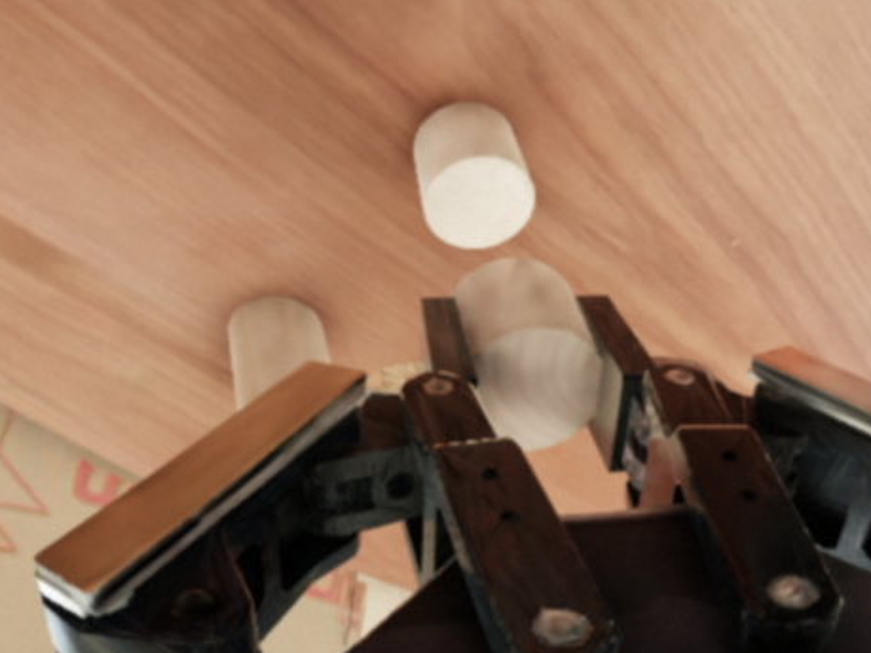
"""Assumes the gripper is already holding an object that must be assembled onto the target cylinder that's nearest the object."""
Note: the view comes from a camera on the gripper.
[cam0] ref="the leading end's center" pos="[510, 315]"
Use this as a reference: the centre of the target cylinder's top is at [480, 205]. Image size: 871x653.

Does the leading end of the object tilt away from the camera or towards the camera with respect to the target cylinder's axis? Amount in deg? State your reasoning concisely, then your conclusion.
If it were straight, the object would be seen about 45° from end-on
It's seen about 31° from end-on
Its tail end leans 45 - 31 = 14° towards the camera, so its leading end points away from the camera
=> Away, 14 deg
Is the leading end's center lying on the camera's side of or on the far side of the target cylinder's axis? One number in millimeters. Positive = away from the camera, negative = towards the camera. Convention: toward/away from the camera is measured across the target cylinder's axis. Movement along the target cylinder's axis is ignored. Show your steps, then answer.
Leading end at [510, 315], target cylinder at [480, 205]
Gap along the axis ≈ 38.2 mm
Pushed straight on, it lands at [482, 214]
Its miss has a component of 9.5 px away from the camera
Scale that way ≈ 3.13 px/mm
Offset = 9.5 / 3.13 = 3.0 mm
=> 3.0
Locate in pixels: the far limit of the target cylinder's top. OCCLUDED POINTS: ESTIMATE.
[491, 247]
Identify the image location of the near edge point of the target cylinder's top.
[467, 158]
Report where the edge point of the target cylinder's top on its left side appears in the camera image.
[425, 220]
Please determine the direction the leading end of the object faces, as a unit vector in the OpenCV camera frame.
[-0.05, -0.32, 0.94]
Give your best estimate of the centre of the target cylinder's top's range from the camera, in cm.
20.5 cm
